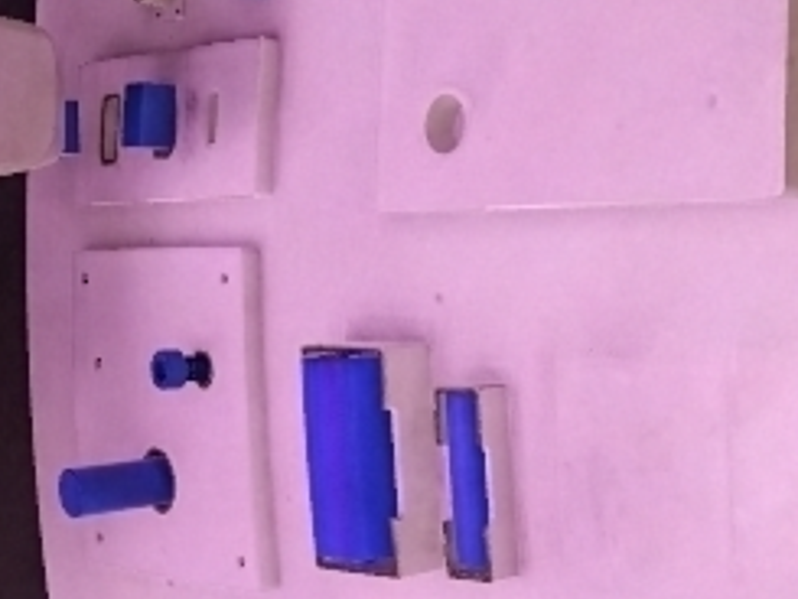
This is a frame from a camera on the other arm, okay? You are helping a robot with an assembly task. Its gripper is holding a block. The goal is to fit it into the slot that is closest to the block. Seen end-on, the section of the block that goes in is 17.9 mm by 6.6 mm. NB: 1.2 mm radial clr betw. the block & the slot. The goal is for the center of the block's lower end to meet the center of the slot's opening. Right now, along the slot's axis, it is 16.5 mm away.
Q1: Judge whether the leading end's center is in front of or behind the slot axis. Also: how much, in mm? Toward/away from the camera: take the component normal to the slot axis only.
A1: Hard to tell from this view: probably between 6 mm in front and 4 mm behind. I'd look again from closer, or from another side.
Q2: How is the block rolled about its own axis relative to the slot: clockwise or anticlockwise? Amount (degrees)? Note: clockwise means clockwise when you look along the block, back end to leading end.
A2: Can't tell exactly from this view: probably between 6° clockwise and 23° anticlockwise. I'd look again from closer, or from another side.
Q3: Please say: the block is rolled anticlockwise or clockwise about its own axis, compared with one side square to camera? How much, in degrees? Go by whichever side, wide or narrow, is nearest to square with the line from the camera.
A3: Can't tell exactly from this view: probably between 13° clockwise and 16° anticlockwise. I'd look again from closer, or from another side.
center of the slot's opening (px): [109, 129]
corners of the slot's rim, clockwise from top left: [104, 99], [117, 98], [115, 159], [102, 160]
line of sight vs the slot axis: 55°
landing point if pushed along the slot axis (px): [109, 130]
